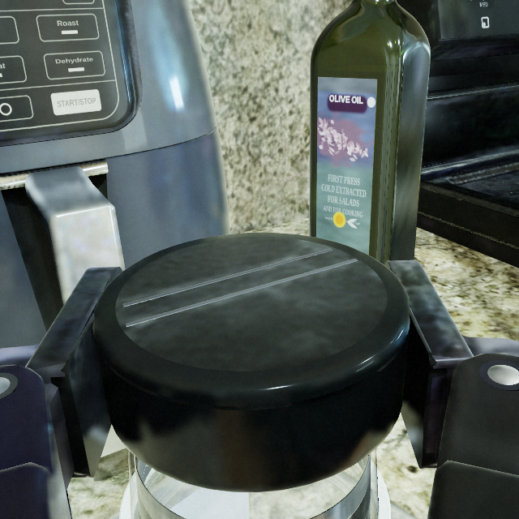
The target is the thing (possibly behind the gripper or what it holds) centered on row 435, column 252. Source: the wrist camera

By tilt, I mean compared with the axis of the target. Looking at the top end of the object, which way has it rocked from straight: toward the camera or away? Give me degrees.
Toward the camera, 2.6°
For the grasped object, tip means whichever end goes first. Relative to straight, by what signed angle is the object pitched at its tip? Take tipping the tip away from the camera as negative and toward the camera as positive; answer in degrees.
-2.6°
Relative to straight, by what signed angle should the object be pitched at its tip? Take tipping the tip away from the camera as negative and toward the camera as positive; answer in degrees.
+2.6°
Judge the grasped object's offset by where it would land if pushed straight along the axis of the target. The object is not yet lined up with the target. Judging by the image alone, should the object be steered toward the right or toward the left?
Toward the left
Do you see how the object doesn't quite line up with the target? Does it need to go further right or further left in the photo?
It needs to go further left.
